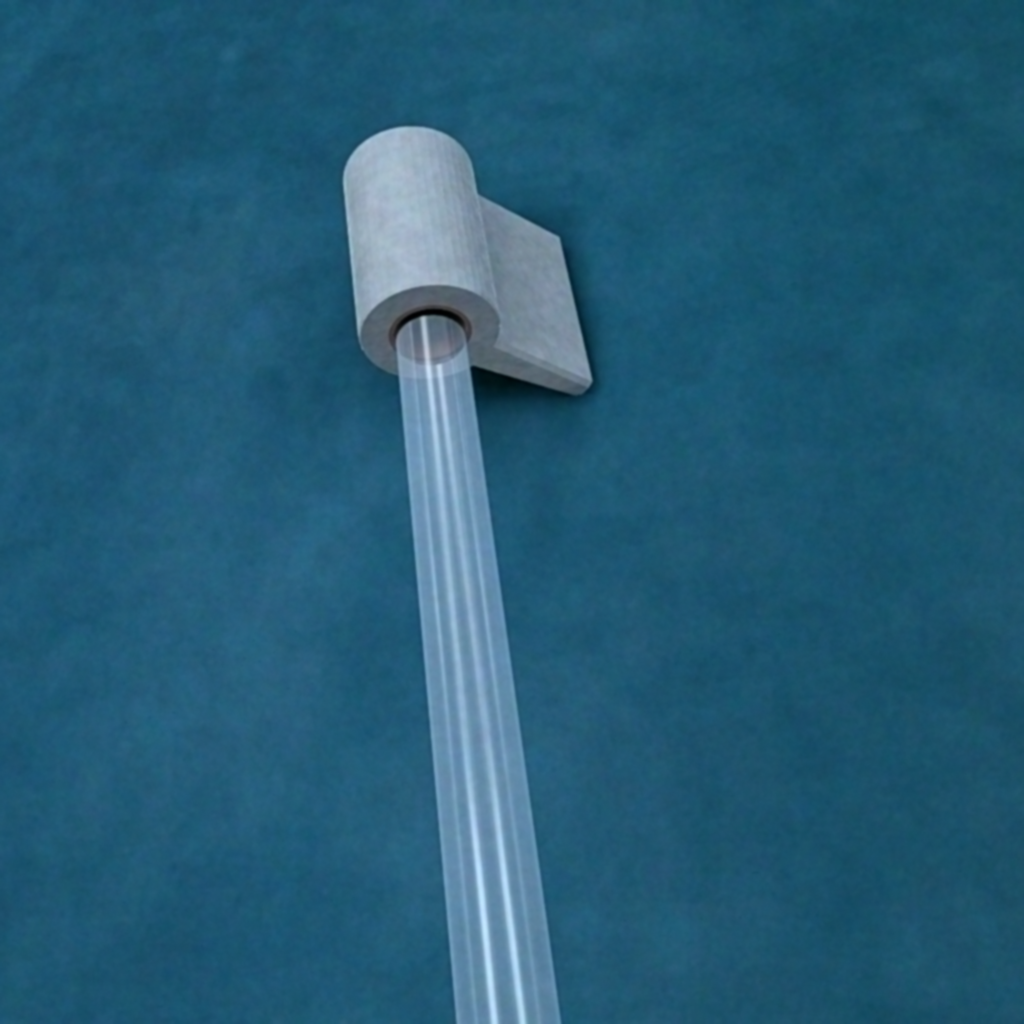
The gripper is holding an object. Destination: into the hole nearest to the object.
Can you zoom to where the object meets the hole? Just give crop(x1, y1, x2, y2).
crop(200, 290, 560, 650)
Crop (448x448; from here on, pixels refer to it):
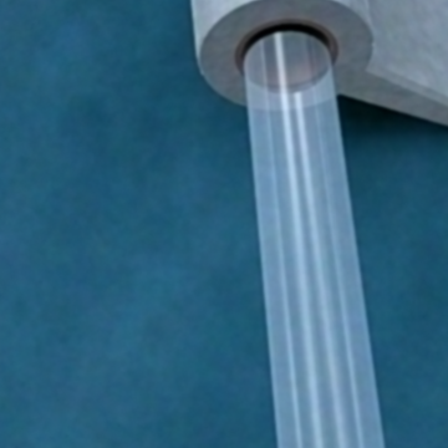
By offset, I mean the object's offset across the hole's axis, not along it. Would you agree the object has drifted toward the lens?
No
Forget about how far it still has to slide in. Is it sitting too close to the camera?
No
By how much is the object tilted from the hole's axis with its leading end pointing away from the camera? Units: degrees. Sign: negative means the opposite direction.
4.6
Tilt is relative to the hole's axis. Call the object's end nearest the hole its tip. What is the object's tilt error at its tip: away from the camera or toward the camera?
The tip is off by 4.6° away from the camera.
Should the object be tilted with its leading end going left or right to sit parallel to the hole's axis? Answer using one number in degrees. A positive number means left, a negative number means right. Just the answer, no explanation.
1.0
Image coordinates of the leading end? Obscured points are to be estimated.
[287, 63]
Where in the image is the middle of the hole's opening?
[286, 54]
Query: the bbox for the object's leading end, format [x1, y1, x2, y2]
[244, 31, 330, 93]
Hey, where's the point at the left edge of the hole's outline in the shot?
[240, 60]
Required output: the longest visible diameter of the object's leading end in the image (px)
86
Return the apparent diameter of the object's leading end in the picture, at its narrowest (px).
62
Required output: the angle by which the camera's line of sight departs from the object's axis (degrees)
44.8
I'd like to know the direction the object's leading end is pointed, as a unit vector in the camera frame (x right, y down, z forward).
[-0.12, -0.80, 0.59]
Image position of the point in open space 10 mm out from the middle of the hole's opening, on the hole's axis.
[295, 117]
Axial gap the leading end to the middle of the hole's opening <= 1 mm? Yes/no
Yes
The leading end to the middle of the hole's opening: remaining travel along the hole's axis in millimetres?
0 mm
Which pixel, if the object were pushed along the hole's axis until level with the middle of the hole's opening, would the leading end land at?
[287, 60]
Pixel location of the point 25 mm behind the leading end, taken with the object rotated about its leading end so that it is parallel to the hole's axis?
[310, 226]
